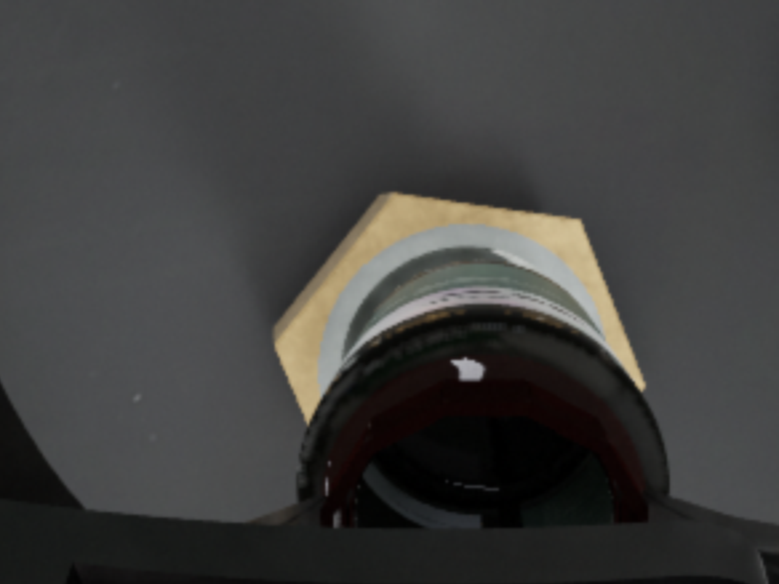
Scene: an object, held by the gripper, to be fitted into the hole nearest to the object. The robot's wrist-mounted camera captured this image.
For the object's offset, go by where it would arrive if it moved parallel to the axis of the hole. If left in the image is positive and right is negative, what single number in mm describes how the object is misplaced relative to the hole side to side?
+1.2 mm

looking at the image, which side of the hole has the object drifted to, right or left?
left

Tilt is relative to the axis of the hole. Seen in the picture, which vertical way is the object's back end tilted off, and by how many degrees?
Down, 4°

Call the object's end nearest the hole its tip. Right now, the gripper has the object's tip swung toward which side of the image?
Right

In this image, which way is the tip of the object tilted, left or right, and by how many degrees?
Right, 11 degrees
